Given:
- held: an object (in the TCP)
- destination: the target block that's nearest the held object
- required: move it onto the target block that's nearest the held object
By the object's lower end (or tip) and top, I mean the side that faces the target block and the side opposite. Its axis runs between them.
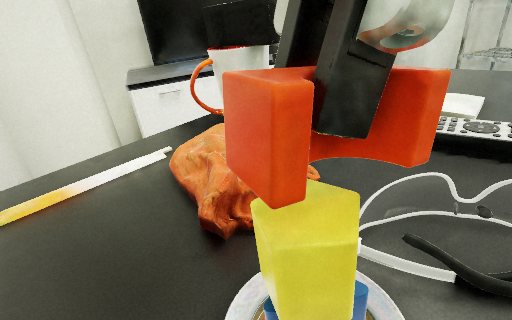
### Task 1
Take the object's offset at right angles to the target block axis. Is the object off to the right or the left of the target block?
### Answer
It's off to the right.
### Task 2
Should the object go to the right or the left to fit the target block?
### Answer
It should go to the left.
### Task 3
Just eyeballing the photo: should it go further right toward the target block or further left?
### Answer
It should go further left.
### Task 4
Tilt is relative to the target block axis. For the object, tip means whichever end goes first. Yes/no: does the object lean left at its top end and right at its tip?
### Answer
no
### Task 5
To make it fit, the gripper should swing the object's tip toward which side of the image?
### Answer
Right
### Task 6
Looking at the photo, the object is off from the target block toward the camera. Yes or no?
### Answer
No
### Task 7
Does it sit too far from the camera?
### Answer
Yes.
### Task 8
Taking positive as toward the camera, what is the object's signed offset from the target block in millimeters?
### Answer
-2.0 mm
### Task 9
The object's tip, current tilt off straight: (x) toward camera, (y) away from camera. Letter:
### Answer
x
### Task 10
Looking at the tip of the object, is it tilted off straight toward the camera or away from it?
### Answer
Toward
